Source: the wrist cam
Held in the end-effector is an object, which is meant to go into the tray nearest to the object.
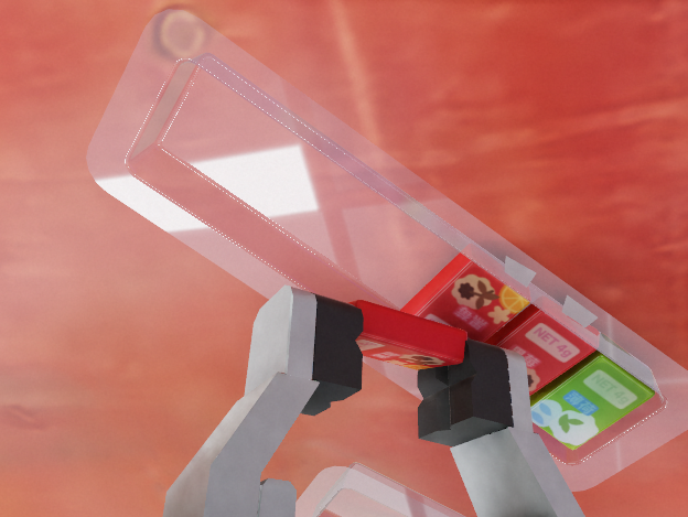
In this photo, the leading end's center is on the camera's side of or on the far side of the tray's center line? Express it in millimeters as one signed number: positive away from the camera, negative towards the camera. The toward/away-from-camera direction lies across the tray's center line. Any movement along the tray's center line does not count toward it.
+1.9

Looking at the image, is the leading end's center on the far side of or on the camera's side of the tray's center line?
Far side

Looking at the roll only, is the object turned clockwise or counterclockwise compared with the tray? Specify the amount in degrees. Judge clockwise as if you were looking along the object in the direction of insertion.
Clockwise, 1°

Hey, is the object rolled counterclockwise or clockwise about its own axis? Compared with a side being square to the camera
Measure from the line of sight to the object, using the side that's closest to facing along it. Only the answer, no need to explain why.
Clockwise

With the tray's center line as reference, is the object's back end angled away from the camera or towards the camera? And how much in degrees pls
Away, 37°
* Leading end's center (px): (393, 320)
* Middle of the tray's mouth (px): (400, 287)
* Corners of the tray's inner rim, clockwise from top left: (182, 56), (671, 403), (571, 467), (124, 167)
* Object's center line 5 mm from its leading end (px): (390, 344)
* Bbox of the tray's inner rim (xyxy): [124, 56, 671, 467]
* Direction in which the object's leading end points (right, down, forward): [0.16, -0.94, 0.31]
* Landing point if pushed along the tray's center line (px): (399, 294)
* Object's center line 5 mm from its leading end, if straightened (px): (389, 335)
